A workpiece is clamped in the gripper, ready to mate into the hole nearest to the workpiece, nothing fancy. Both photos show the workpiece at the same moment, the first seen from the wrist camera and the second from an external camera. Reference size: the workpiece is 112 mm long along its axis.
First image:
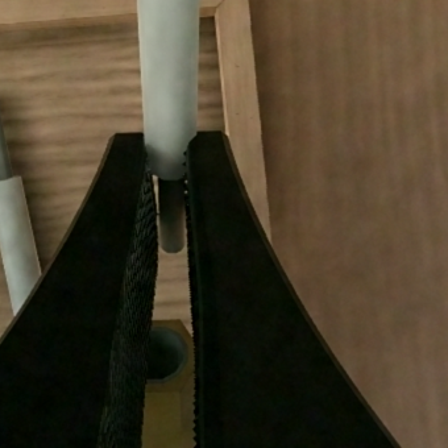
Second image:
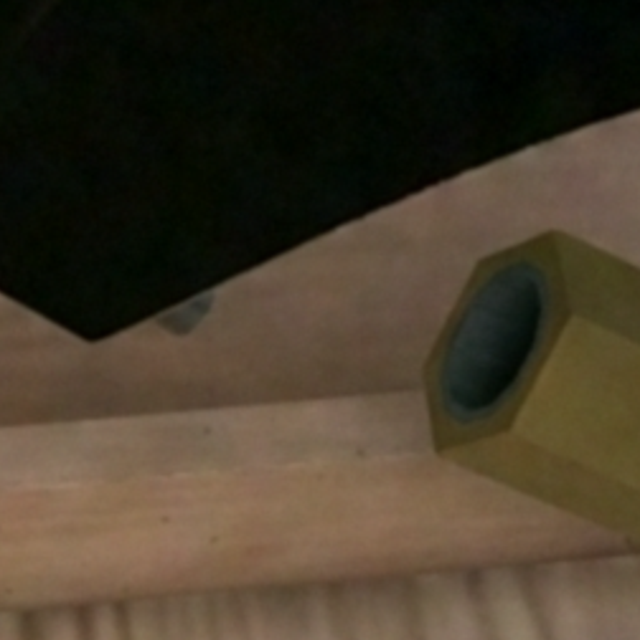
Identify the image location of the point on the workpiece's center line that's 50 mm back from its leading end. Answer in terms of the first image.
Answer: x=168, y=17

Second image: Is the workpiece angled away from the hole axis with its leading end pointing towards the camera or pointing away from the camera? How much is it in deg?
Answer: Away, 4°

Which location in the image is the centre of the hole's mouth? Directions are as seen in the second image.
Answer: x=493, y=342

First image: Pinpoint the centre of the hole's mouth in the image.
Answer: x=156, y=354

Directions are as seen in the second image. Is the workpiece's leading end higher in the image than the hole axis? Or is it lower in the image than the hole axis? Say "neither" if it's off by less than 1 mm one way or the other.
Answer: Lower

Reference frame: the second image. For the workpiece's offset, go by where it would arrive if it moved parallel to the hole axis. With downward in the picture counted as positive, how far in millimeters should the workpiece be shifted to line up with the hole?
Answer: -6.1 mm

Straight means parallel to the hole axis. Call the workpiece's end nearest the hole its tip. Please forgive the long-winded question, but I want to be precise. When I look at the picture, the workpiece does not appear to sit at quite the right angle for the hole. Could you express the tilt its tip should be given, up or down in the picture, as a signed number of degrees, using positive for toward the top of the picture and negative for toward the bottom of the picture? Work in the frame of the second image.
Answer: +9°

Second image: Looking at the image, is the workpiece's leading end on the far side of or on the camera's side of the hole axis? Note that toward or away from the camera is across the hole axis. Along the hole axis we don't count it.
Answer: Far side

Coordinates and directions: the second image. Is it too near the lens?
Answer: No

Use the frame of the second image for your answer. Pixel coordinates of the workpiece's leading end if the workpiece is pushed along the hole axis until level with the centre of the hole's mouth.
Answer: x=402, y=398

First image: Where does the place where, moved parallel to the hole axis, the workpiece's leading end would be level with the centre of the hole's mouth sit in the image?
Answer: x=175, y=308

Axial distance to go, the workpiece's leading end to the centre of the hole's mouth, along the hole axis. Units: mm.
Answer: 17.7 mm

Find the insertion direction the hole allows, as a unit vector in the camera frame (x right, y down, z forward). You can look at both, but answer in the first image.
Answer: [0.01, 0.87, 0.49]

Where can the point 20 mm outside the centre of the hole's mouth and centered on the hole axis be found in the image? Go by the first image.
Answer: x=151, y=277

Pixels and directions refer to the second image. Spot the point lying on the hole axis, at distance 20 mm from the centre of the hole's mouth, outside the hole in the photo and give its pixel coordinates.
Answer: x=248, y=232

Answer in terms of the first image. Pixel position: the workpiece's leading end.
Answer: x=172, y=243

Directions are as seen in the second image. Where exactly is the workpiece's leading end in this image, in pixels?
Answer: x=194, y=309

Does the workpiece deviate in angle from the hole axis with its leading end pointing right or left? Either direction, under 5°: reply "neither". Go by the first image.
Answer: neither

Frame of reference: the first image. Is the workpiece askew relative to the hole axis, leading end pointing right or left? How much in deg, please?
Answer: Left, 1°
